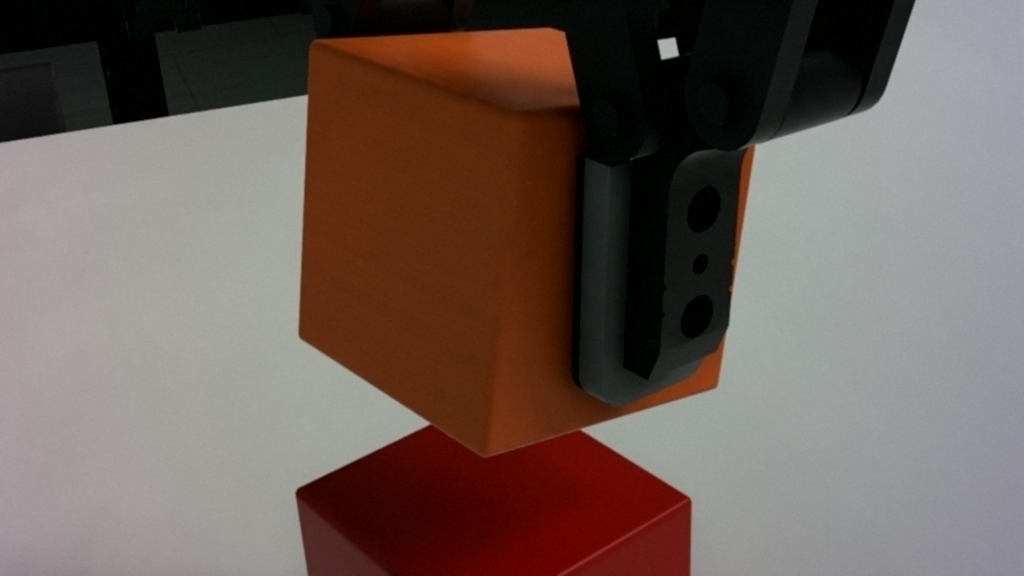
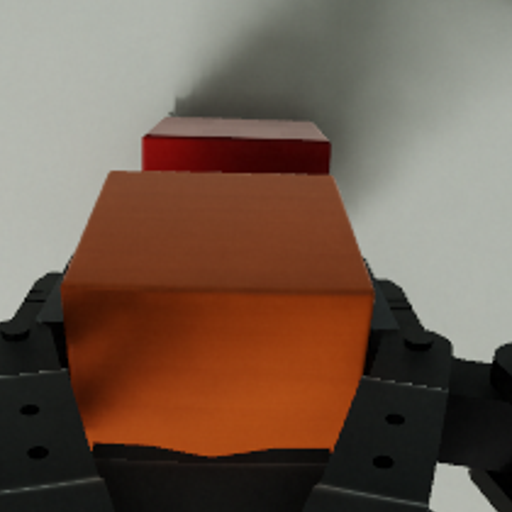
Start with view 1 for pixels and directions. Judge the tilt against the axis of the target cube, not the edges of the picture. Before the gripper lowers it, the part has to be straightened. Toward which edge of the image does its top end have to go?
Left
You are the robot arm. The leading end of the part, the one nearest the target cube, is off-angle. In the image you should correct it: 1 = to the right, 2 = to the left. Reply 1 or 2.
1
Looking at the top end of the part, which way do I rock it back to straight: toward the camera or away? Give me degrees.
Toward the camera, 8°
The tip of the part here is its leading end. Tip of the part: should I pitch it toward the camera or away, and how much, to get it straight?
Away, 8°
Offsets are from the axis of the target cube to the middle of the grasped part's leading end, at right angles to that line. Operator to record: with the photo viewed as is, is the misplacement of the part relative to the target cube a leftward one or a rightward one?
Rightward
